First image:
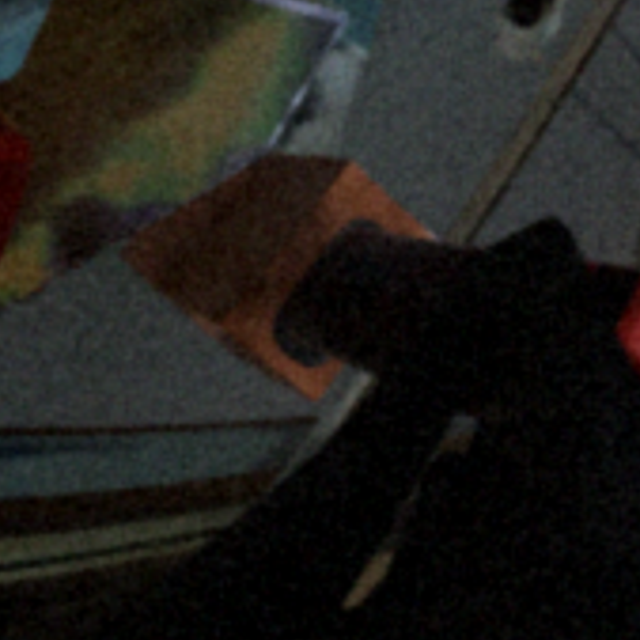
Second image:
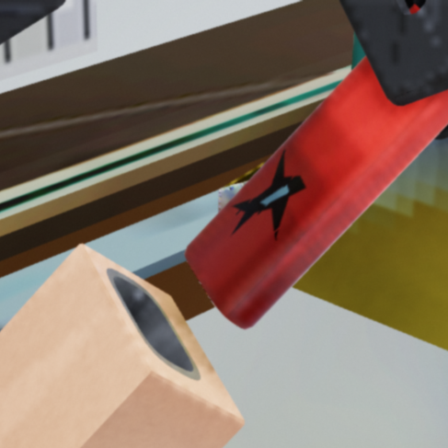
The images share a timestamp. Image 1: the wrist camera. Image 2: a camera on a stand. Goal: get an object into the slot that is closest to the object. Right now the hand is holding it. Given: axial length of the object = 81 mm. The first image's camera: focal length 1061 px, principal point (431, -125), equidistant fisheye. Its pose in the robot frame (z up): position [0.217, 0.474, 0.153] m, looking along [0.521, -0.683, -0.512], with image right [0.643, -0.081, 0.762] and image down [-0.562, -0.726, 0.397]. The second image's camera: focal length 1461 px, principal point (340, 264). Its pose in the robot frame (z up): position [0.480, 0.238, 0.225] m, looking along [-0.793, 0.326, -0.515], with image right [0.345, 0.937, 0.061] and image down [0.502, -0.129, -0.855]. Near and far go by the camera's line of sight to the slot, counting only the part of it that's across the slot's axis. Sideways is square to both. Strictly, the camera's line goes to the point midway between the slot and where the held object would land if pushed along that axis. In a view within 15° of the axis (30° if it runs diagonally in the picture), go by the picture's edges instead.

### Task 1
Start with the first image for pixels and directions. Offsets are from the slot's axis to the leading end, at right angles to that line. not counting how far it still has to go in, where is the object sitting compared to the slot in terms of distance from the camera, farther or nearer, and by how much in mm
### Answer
nearer, 7.4 mm
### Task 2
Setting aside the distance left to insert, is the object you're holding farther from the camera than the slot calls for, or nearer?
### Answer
Nearer
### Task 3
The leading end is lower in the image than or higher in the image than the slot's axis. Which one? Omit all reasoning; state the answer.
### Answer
higher
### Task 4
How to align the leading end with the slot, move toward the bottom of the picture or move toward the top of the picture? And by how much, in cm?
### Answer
down, 0.09 cm
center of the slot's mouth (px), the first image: (337, 292)
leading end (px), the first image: (329, 284)
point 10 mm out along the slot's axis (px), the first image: (362, 300)
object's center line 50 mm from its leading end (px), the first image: (487, 330)
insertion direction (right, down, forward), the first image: [-0.51, 0.20, 0.84]
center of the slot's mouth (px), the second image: (152, 322)
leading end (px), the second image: (213, 292)
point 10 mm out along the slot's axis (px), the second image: (188, 284)
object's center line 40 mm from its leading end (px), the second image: (359, 138)
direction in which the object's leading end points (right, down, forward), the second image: [-0.68, 0.71, 0.16]
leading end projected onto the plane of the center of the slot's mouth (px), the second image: (176, 332)
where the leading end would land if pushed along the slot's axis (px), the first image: (305, 276)
